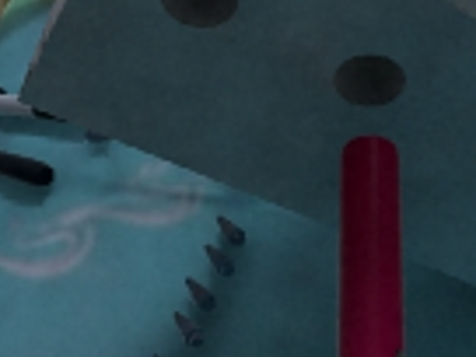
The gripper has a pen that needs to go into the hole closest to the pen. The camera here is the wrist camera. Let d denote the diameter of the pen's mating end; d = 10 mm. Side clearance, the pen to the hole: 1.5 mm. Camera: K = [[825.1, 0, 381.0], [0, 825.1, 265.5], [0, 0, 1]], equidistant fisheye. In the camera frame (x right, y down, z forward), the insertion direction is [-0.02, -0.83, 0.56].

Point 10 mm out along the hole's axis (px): (370, 122)
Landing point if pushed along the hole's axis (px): (368, 97)
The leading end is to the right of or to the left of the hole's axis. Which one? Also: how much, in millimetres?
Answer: 0 mm
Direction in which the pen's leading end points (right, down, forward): [-0.01, -0.89, 0.45]
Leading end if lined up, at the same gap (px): (370, 135)
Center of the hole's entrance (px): (369, 81)
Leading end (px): (369, 150)
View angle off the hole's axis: 43°
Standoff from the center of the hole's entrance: 13 mm
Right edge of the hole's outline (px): (406, 80)
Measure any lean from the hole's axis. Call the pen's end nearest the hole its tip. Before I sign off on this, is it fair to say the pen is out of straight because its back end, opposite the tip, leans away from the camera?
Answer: Yes
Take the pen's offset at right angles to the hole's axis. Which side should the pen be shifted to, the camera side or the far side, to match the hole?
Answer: The camera side, 4 mm.
